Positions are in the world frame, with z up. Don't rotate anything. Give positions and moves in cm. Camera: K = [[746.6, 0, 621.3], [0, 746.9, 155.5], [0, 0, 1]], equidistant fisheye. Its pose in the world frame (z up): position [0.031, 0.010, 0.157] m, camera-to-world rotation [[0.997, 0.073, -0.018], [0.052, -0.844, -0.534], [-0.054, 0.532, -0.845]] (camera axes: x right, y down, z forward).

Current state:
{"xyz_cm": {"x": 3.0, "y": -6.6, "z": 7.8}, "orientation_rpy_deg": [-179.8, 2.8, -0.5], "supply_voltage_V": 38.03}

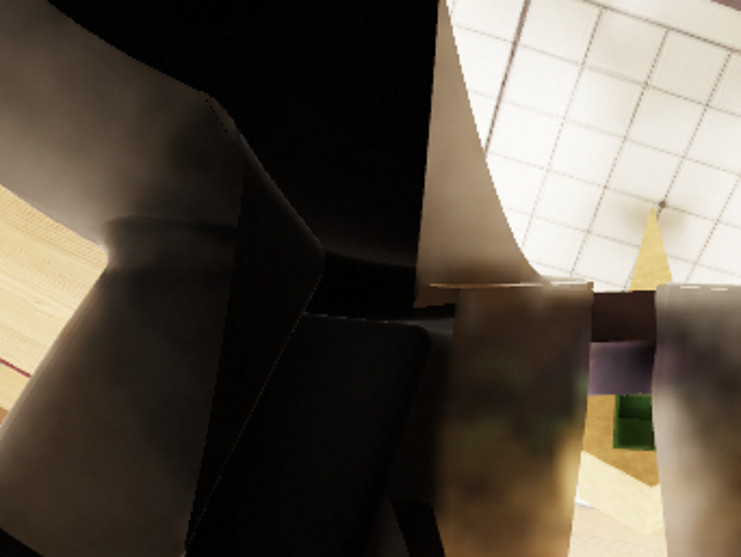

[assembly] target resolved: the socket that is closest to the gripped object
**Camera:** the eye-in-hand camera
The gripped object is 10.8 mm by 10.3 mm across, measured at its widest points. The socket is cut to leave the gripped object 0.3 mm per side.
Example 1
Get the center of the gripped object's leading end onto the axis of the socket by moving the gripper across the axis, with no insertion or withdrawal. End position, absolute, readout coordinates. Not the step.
{"x": 3.6, "y": -6.6, "z": 7.4}

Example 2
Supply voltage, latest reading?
38.03 V
